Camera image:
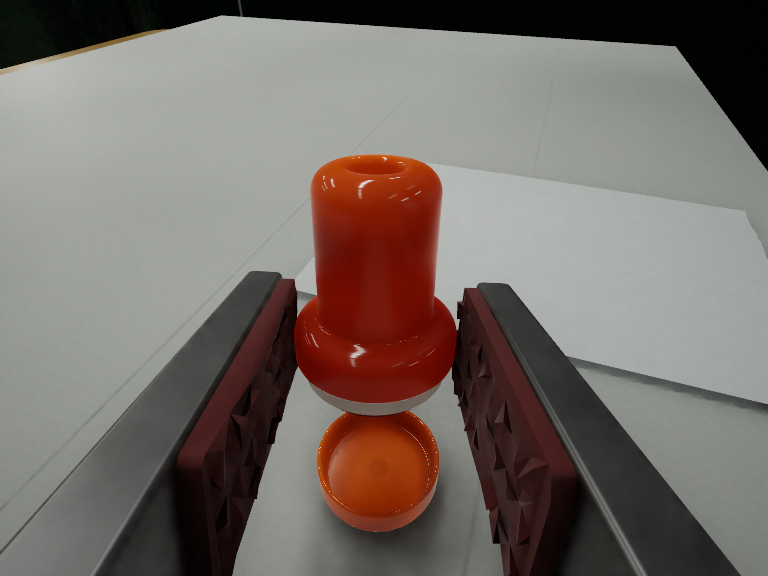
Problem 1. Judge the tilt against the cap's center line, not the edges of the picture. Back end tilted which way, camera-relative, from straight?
Away from the camera.
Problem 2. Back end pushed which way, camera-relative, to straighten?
Toward the camera.
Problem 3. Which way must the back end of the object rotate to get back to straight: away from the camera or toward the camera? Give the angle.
Toward the camera, 10°
